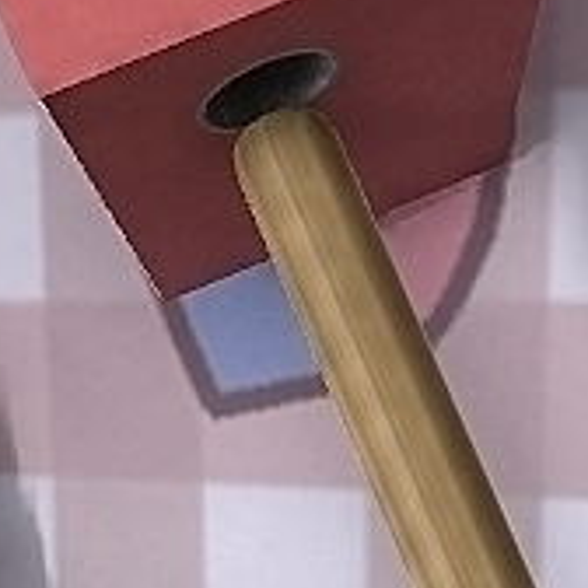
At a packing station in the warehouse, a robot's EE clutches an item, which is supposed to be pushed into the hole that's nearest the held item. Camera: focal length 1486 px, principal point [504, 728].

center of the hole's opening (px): [269, 91]
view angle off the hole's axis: 69 deg
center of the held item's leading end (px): [274, 126]
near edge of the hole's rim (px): [258, 65]
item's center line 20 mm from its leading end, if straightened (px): [440, 515]
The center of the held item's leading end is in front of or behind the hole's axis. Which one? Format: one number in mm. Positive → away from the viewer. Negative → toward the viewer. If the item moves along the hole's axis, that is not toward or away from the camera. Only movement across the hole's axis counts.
+3.3
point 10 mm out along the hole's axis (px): [357, 298]
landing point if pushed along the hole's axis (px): [272, 120]
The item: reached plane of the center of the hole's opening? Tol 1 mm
yes
